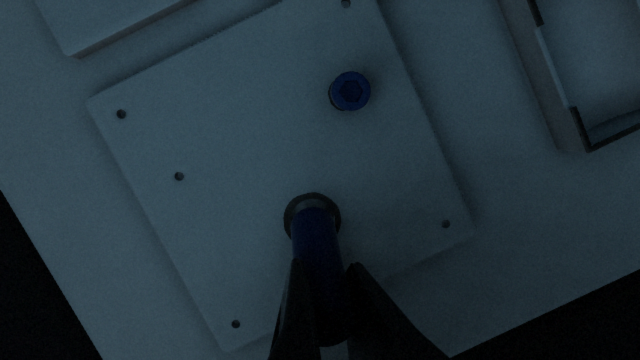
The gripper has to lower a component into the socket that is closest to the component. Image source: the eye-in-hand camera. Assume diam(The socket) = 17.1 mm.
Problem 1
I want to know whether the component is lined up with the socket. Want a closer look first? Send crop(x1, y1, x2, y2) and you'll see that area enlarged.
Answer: crop(200, 140, 420, 360)
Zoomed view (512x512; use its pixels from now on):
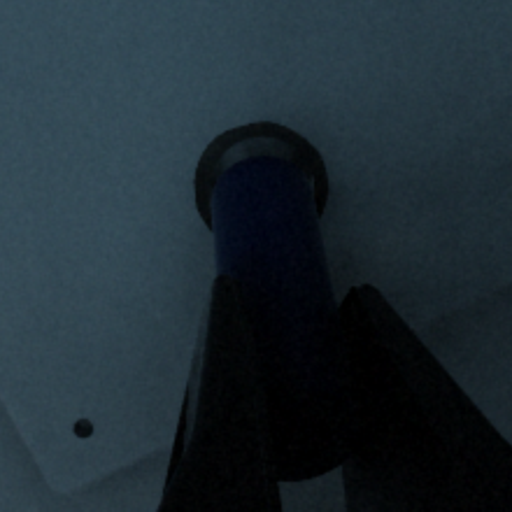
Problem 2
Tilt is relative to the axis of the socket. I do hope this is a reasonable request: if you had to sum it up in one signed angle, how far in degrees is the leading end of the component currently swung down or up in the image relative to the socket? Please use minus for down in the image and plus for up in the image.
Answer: +21°
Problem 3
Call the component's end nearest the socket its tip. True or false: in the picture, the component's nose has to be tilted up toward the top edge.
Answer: False
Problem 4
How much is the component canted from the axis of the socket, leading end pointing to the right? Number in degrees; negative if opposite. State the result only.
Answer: -4
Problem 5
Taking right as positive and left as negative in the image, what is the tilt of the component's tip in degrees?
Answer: -4°
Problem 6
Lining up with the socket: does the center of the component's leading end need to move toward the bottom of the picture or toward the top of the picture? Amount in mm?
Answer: 0.1 mm up
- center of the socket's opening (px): (262, 188)
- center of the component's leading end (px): (261, 197)
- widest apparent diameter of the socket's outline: 105 px
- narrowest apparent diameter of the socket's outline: 101 px
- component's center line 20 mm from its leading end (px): (273, 277)
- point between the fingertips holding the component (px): (283, 295)
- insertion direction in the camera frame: [-0.04, -0.14, 0.99]
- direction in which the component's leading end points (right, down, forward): [-0.10, -0.48, 0.87]
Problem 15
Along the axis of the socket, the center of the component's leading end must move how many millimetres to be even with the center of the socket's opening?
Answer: Hard to tell from nearly end-on: probably 0 to 18 mm. A look from the side would help.
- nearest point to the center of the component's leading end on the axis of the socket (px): (262, 196)
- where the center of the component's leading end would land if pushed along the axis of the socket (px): (260, 188)
